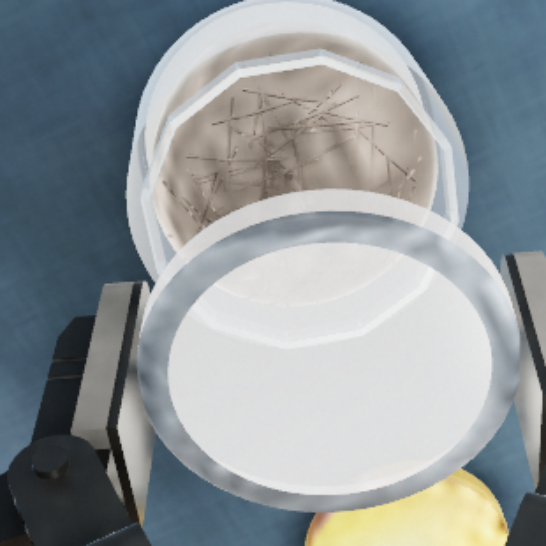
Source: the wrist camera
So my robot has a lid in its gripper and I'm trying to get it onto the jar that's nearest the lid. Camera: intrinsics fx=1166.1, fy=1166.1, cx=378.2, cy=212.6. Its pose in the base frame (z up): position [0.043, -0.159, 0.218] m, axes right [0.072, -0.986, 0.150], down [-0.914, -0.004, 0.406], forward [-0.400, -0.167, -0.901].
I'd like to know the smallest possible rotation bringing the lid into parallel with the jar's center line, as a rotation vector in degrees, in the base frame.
[4, 8, 0]
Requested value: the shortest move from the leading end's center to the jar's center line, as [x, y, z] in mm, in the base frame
[17.1, 3.4, 0.0]
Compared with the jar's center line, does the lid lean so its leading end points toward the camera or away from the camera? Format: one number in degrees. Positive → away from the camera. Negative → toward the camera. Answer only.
-7
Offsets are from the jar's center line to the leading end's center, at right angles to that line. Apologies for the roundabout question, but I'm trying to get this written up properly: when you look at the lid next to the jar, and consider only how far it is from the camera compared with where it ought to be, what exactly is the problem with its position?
It's too far from the camera
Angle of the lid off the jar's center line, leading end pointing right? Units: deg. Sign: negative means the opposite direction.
6
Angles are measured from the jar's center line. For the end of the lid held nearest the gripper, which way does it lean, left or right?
left
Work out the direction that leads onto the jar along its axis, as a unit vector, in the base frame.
[0.00, 0.00, -1.00]
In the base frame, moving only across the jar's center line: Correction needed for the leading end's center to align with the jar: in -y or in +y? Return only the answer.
+y
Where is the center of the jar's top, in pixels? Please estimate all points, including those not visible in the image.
(304, 210)
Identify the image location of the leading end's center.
(330, 350)
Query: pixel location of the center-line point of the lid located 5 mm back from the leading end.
(331, 369)
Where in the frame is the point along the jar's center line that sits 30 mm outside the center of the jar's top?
(322, 291)
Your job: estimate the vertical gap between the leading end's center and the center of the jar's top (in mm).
18.1 mm
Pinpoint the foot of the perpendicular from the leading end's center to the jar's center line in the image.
(314, 256)
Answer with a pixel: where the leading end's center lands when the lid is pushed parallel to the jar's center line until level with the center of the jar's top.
(318, 298)
